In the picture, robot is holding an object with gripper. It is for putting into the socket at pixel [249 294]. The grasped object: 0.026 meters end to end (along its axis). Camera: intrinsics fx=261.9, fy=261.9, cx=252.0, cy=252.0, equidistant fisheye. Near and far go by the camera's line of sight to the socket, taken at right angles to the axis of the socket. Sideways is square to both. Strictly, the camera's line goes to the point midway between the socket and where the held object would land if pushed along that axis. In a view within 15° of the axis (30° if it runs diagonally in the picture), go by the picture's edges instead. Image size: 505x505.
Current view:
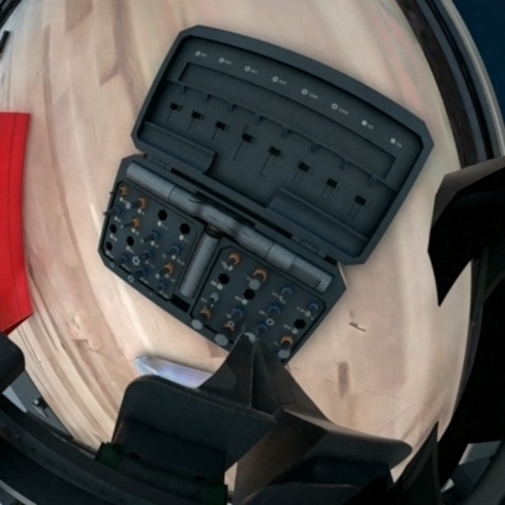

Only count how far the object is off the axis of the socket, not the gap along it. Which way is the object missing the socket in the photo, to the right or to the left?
It's missing it to the right.
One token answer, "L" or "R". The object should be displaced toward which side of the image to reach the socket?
L
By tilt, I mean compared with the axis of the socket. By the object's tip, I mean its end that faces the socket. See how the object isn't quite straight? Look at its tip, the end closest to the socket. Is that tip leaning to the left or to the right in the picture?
Left
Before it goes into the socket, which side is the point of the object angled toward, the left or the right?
It's angled toward the left.
